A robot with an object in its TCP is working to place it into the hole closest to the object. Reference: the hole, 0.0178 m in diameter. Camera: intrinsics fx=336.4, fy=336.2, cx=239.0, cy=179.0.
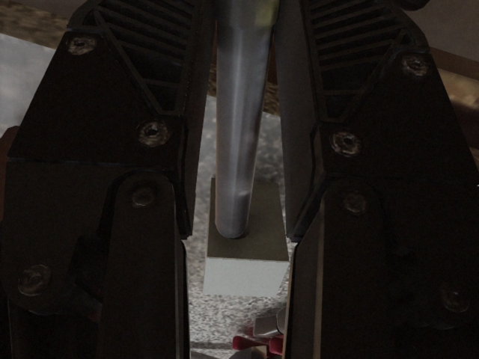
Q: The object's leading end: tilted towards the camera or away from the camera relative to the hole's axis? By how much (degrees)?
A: 1° away
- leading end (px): (231, 226)
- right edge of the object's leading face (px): (245, 228)
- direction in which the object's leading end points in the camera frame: [-0.06, 0.71, 0.70]
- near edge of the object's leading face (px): (228, 238)
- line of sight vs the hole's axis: 39°
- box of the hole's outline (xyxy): [217, 212, 251, 239]
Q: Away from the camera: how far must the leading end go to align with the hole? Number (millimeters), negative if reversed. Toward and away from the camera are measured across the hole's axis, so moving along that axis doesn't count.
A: 6.6
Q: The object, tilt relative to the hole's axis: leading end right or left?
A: right
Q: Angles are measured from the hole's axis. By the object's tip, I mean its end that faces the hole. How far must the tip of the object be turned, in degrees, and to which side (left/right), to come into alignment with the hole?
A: 4 degrees, left
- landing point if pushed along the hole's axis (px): (229, 234)
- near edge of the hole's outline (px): (232, 239)
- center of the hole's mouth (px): (234, 225)
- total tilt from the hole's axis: 4°
